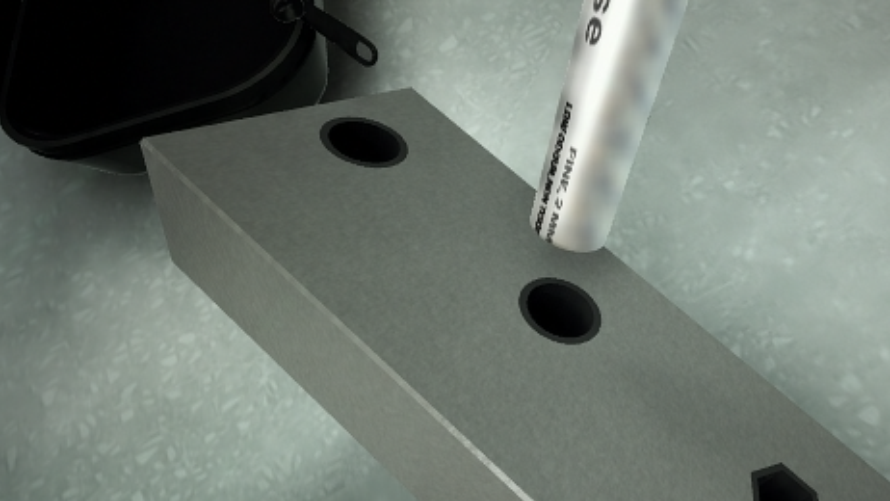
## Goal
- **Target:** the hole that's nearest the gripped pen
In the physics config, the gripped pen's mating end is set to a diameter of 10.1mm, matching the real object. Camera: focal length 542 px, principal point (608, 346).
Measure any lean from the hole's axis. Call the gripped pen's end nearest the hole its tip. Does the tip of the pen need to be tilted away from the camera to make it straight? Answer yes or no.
yes

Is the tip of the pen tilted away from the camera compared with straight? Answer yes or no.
no

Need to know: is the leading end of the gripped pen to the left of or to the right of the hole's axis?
Left

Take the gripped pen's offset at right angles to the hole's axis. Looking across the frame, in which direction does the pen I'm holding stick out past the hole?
To the left.

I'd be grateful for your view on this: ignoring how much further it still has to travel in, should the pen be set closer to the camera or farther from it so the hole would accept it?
farther

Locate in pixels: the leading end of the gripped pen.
(567, 234)

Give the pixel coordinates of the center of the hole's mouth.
(561, 309)

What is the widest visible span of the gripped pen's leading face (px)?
79 px

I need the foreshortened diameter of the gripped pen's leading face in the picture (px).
34 px

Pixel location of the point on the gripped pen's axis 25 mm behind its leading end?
(629, 22)

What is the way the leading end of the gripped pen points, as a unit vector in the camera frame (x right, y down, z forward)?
[-0.30, 0.76, 0.57]

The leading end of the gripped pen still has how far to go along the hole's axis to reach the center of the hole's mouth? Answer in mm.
14.8 mm

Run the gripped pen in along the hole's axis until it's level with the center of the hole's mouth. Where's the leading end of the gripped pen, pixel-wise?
(534, 307)

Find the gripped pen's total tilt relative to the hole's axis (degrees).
13 degrees
